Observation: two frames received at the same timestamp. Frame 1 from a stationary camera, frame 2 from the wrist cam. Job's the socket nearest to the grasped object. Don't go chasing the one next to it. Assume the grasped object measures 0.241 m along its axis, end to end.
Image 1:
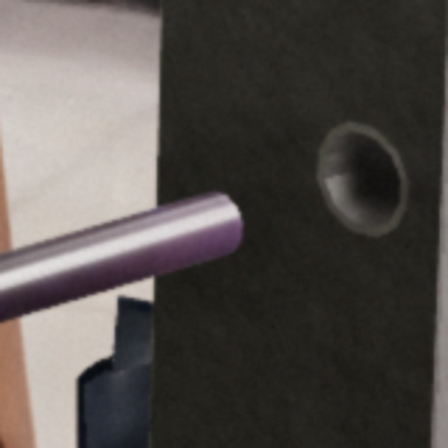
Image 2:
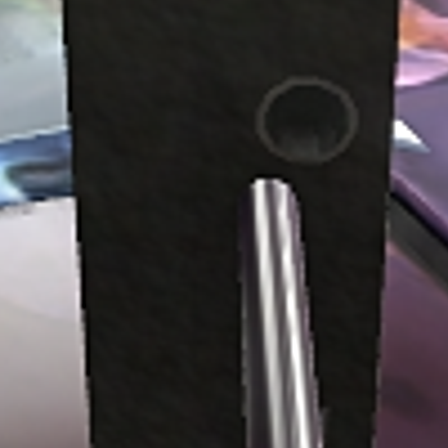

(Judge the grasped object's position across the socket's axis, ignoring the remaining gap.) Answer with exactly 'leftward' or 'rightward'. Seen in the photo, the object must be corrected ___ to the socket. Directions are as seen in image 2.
rightward
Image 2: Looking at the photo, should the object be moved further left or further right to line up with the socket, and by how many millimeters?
Further right, 7.1 mm
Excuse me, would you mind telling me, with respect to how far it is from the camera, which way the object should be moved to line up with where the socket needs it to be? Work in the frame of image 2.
Nearer the camera
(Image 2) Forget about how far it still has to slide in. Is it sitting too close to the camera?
No
